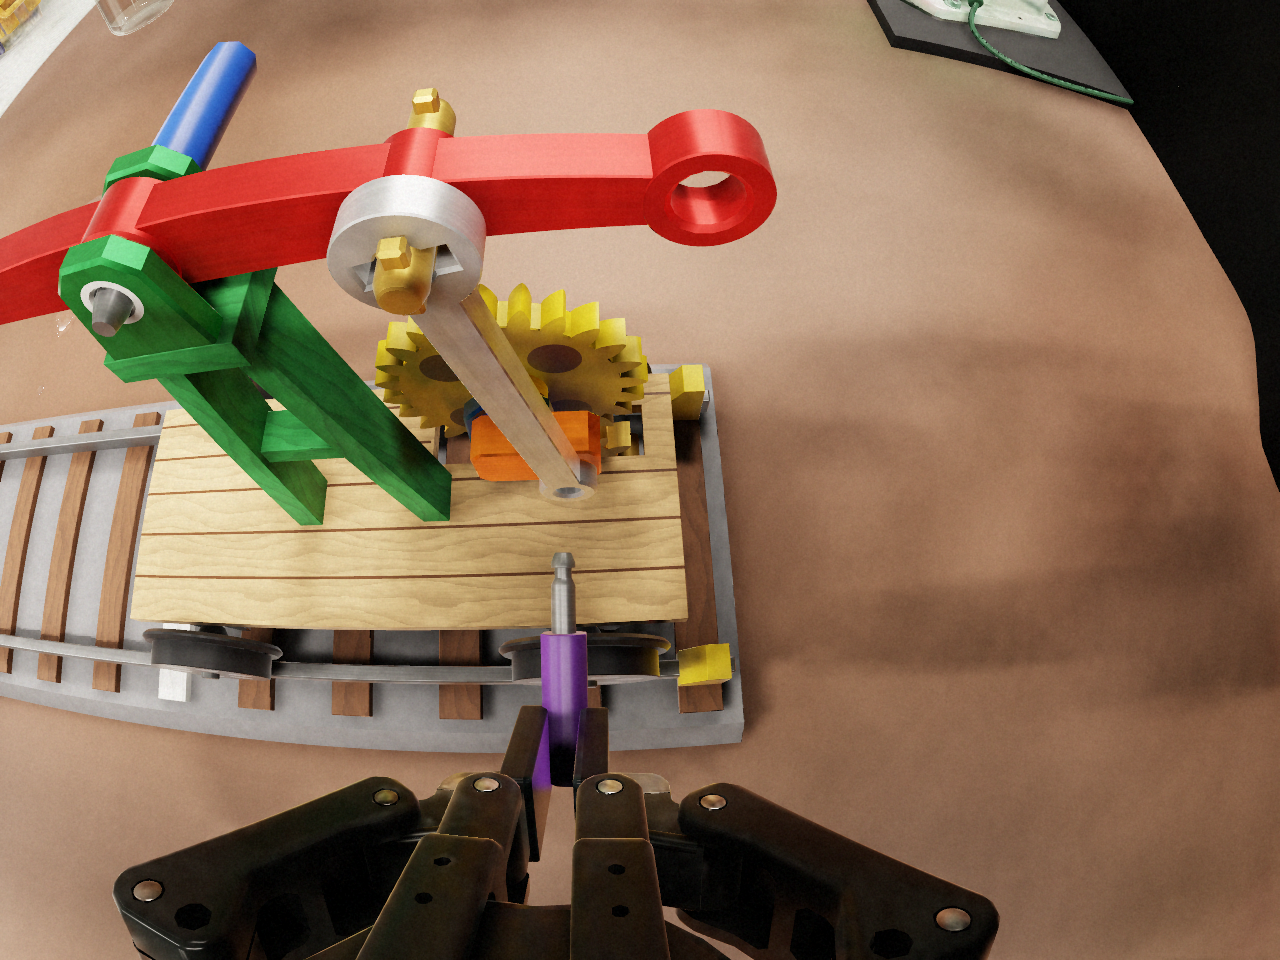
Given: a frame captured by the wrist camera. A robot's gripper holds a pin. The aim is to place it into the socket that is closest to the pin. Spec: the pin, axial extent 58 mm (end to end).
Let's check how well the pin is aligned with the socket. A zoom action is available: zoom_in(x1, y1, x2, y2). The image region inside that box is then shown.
zoom_in(430, 440, 720, 730)
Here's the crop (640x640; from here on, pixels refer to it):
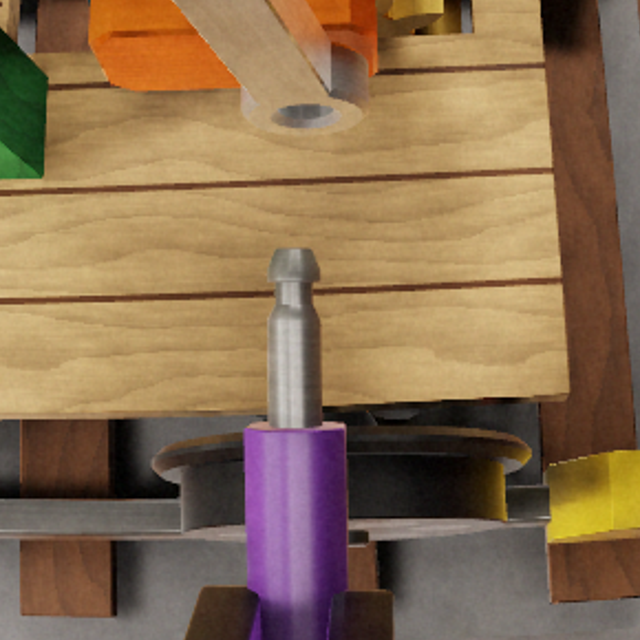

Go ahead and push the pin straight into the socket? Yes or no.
No. Swing the pin's tail end 13° toward the camera, pivoting on its leading end. Move the pin 2 mm right and 4 mm away from the camera. Then guide it straight in.
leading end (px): (293, 248)
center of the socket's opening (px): (305, 116)
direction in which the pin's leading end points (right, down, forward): [-0.01, -0.99, 0.13]
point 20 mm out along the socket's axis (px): (309, 283)
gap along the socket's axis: 17 mm
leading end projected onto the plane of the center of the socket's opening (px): (290, 106)
